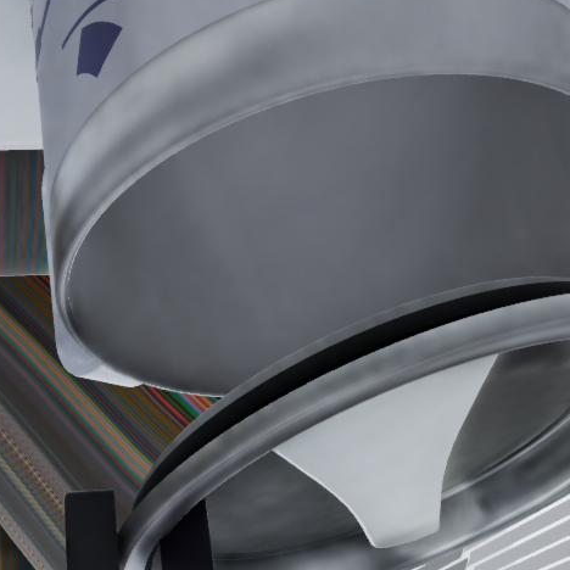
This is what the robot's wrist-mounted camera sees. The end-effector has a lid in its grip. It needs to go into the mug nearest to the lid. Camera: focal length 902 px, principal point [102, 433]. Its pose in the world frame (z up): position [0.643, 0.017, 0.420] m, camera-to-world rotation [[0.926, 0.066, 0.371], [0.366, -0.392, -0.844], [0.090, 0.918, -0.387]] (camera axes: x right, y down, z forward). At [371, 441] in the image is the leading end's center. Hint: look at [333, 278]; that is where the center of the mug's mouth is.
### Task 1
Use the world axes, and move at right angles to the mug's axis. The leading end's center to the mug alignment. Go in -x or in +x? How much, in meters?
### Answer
-x, 0.0069 m

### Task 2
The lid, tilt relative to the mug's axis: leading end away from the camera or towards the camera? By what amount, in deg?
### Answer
Away, 2°

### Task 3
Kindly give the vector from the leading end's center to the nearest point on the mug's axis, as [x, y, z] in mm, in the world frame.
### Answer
[-6.9, 7.6, 0.0]

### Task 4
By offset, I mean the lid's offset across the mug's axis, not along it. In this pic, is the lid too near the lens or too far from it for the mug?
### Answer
Too far

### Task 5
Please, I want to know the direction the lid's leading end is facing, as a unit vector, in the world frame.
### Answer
[-0.14, -0.16, -0.98]

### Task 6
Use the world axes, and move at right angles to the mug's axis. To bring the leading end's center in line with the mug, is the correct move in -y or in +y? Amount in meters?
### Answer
+y, 0.0076 m

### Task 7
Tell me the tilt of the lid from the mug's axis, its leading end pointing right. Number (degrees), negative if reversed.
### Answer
-12

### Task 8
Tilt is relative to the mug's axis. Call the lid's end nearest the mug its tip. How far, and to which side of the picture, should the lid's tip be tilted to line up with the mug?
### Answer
12° to the right

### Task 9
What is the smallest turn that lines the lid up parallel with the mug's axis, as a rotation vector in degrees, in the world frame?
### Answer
[9, -8, 0]
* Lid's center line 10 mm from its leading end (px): [398, 496]
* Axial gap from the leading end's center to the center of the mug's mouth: 0.0247 m
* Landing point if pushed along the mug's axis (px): [341, 307]
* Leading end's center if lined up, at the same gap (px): [365, 418]
